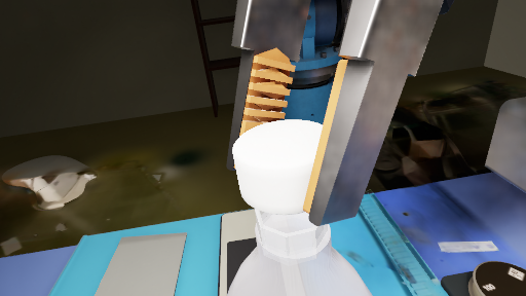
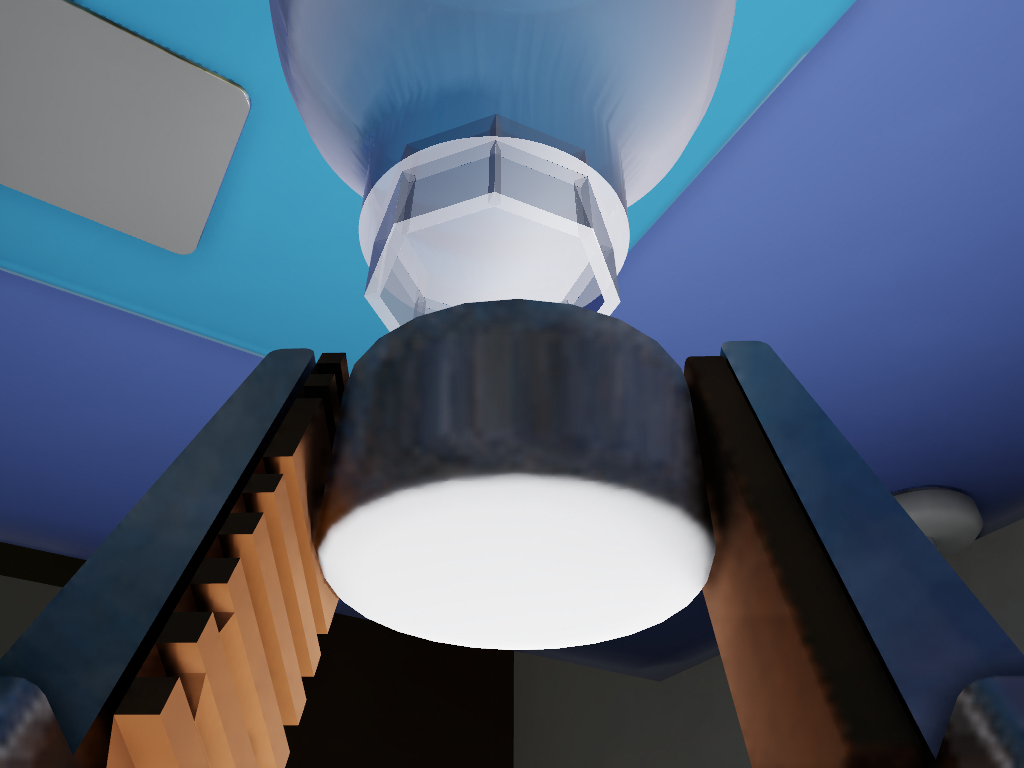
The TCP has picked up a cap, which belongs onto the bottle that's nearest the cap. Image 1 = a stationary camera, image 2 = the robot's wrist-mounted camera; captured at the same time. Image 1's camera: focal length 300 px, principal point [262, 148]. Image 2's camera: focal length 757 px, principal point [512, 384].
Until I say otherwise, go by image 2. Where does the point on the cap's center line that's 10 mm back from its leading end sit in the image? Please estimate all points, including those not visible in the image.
[515, 512]
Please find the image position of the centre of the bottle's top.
[493, 299]
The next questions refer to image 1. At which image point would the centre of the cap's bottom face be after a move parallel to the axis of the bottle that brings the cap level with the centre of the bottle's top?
[291, 215]
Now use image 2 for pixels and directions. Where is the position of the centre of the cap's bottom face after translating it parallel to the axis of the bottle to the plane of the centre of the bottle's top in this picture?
[516, 311]
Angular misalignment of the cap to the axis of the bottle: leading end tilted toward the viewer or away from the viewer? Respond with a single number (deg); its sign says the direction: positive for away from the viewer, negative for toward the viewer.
-1
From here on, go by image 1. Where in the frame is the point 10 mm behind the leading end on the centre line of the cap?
[285, 157]
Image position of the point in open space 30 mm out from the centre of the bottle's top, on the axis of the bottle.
[282, 130]
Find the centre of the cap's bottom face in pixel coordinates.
[288, 184]
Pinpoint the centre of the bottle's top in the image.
[290, 210]
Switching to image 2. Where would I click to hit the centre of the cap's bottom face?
[516, 412]
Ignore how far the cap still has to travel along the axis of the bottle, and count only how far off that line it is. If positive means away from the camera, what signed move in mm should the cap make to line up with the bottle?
-2 mm
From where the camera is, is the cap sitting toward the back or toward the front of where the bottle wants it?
back
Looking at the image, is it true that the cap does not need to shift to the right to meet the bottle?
Yes
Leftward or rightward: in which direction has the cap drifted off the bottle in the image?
Rightward
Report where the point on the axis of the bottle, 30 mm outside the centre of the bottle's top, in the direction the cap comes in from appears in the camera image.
[484, 594]
